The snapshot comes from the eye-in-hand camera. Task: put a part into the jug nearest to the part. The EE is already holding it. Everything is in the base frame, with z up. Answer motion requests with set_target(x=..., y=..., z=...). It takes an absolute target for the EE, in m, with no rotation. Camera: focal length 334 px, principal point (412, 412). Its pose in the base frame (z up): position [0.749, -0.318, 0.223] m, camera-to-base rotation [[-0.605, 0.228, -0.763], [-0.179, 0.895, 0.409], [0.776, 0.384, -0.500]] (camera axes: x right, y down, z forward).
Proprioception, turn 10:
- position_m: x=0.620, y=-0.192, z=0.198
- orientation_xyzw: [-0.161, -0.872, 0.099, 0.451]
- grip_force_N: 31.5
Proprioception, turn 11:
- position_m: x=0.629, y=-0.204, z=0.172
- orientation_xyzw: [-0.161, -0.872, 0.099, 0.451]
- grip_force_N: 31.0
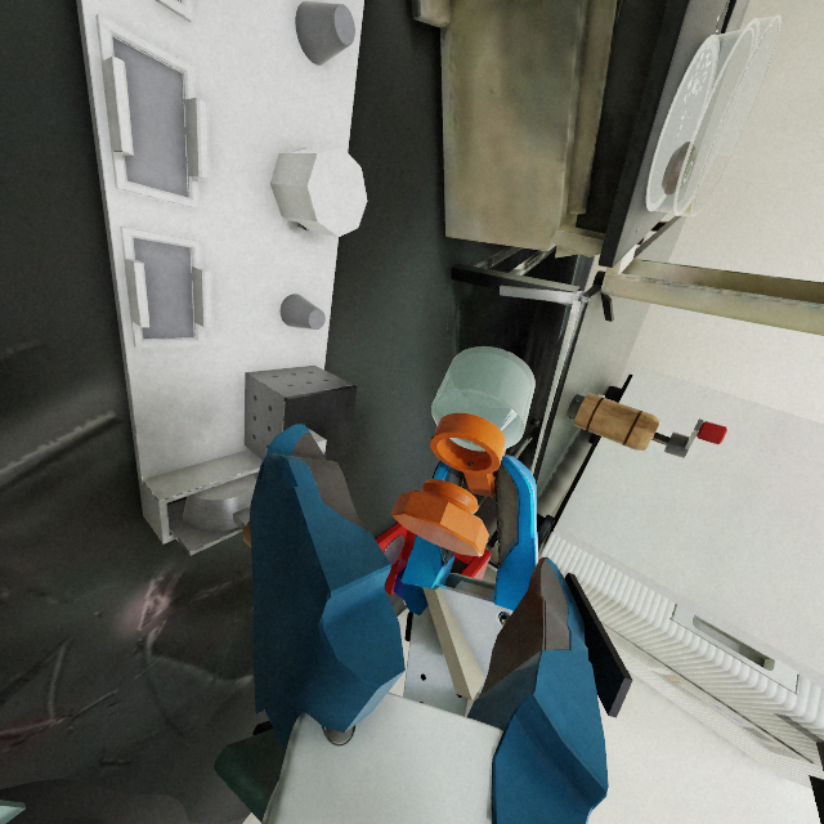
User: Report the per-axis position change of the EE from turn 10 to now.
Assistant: x=0.009, y=-0.012, z=-0.026

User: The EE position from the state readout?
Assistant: x=0.629, y=-0.204, z=0.172
